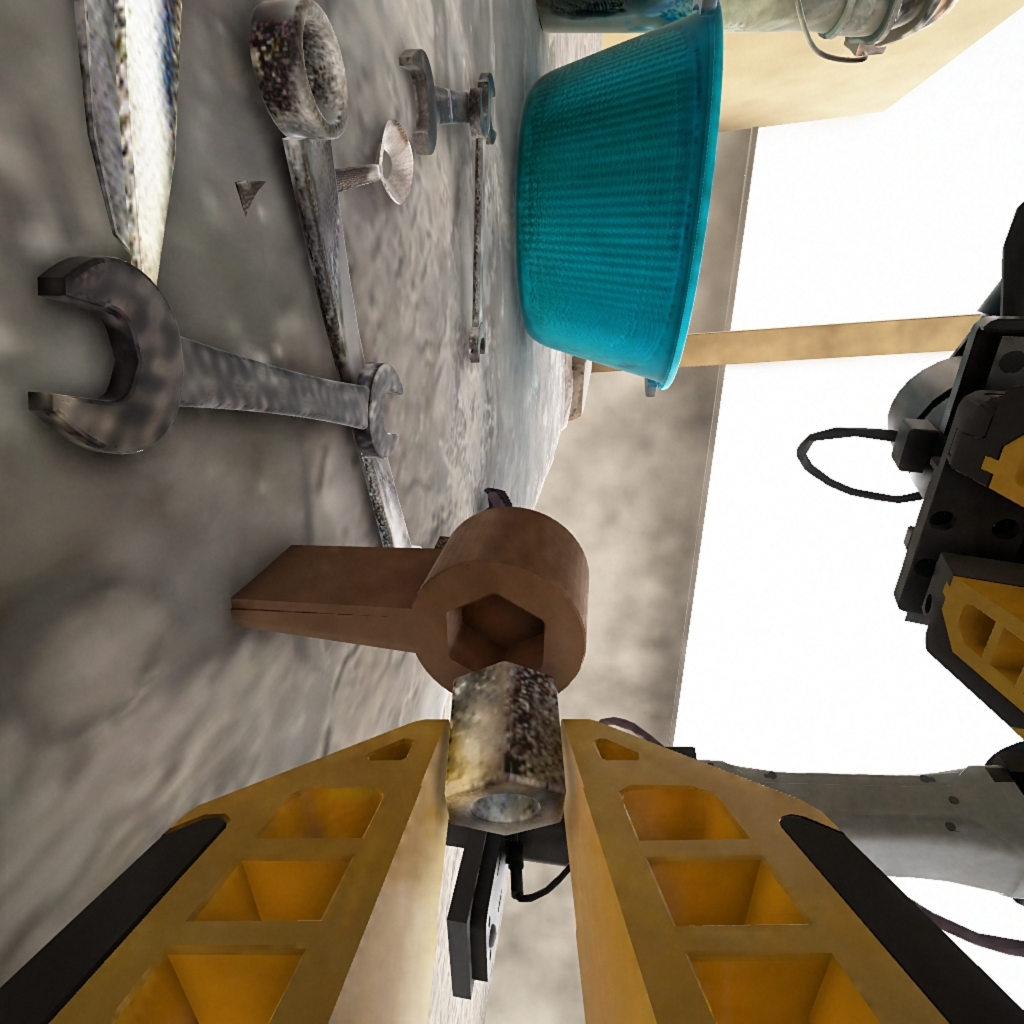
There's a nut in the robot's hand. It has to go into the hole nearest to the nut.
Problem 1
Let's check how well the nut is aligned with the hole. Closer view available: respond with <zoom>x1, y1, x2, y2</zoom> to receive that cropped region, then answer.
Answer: <zoom>360, 500, 720, 860</zoom>
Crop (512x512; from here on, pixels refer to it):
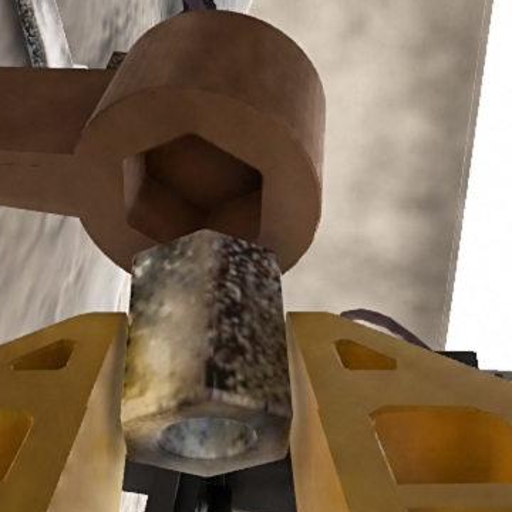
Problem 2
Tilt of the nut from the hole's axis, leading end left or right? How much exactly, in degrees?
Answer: Left, 12.2 degrees
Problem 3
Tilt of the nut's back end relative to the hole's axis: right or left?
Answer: Right
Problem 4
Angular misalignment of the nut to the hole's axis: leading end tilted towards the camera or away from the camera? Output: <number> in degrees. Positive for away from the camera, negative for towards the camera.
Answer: -13.4
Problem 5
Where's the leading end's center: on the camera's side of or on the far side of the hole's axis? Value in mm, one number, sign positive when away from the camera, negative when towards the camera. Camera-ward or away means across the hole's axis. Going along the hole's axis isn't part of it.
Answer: 3
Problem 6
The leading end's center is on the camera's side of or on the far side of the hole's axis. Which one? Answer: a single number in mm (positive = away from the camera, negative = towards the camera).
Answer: 3
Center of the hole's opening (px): (192, 199)
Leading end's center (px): (206, 277)
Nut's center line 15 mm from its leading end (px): (206, 402)
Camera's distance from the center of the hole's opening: 10.5 cm
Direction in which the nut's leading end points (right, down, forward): [-0.01, -0.63, 0.77]
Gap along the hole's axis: 9 mm
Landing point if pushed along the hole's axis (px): (217, 227)
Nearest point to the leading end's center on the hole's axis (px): (178, 247)
